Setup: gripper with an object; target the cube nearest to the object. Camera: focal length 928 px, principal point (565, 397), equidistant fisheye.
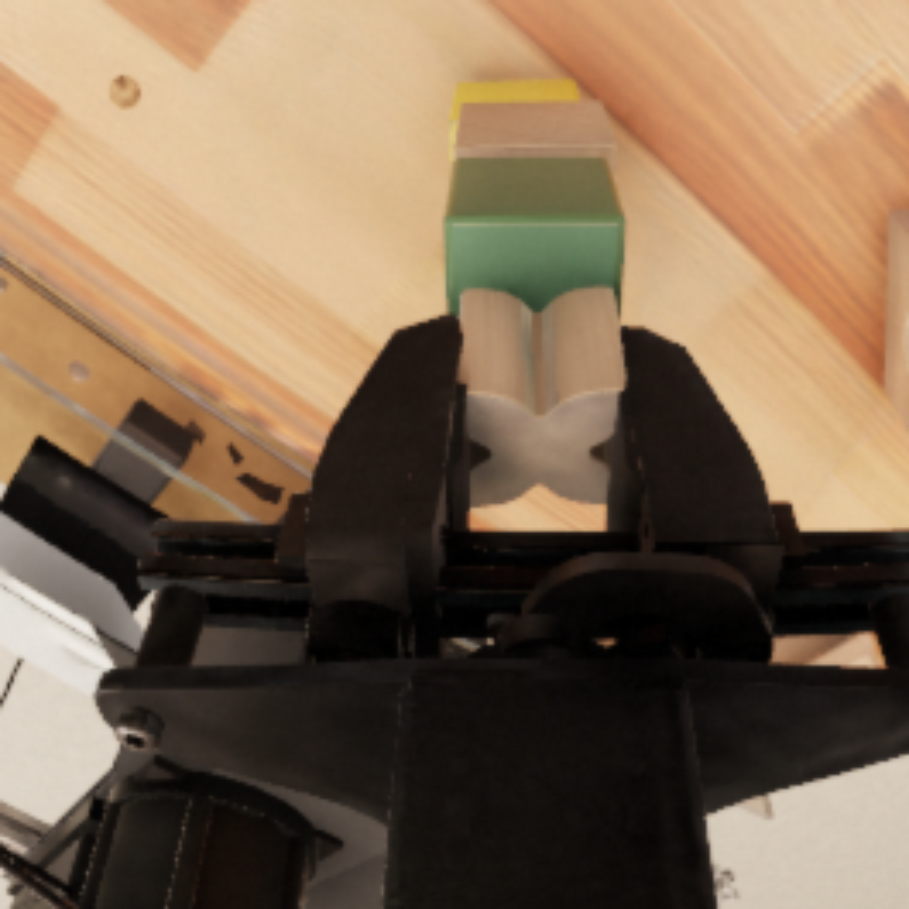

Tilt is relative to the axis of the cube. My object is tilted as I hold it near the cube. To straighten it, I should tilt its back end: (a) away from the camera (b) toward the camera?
b
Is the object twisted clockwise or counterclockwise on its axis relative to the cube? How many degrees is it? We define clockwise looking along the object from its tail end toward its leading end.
Counterclockwise, 1°
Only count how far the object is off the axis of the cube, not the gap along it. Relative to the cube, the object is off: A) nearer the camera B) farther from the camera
B
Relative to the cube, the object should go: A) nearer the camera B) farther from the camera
A
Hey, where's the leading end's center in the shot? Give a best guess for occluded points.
(536, 345)
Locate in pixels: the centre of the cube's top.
(534, 299)
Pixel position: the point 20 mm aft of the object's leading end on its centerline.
(539, 432)
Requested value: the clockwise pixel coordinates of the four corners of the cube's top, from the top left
(441, 218), (627, 217), (617, 373), (449, 375)
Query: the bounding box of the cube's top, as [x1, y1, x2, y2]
[441, 217, 627, 375]
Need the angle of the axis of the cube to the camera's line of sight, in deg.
29°
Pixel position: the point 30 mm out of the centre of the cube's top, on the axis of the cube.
(540, 407)
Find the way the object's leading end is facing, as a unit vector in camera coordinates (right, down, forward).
[-0.04, -0.68, 0.73]
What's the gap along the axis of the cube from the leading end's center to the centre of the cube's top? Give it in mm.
2 mm
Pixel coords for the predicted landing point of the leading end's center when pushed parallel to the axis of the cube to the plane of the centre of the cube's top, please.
(535, 337)
